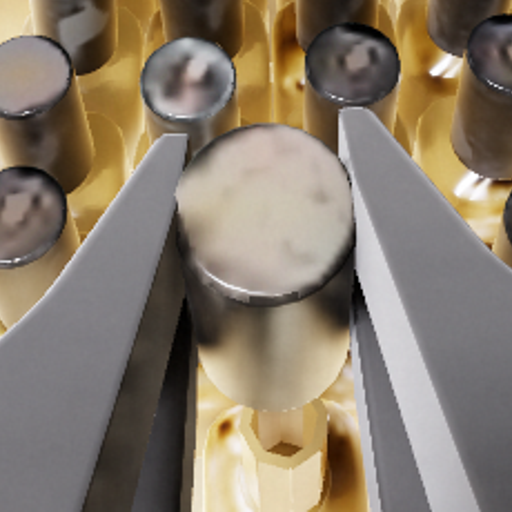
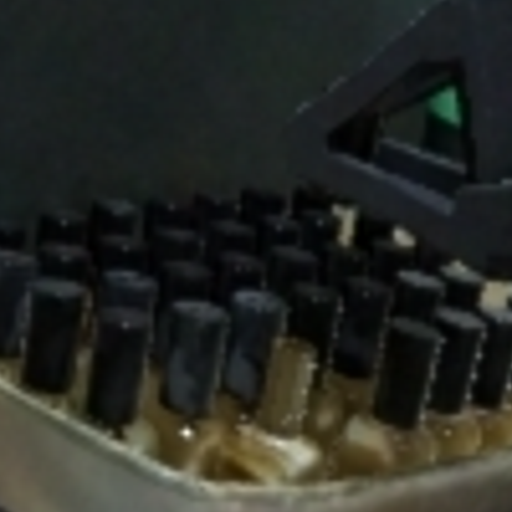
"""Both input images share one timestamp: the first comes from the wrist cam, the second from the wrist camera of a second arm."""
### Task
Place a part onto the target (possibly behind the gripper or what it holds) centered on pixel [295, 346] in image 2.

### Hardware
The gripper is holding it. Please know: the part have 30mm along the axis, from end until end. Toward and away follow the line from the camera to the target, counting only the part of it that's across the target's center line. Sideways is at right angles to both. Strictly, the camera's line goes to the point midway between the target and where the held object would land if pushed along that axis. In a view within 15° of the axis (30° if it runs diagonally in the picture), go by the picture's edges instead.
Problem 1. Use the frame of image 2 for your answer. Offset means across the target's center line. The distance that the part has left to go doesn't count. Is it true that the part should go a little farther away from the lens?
Yes

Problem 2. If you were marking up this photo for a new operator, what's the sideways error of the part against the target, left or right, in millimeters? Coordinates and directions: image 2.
Right, 3 mm

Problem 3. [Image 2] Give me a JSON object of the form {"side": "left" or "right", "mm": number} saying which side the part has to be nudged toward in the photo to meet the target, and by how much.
{"side": "left", "mm": 3}

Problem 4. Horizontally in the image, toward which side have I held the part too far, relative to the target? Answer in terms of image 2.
The right.
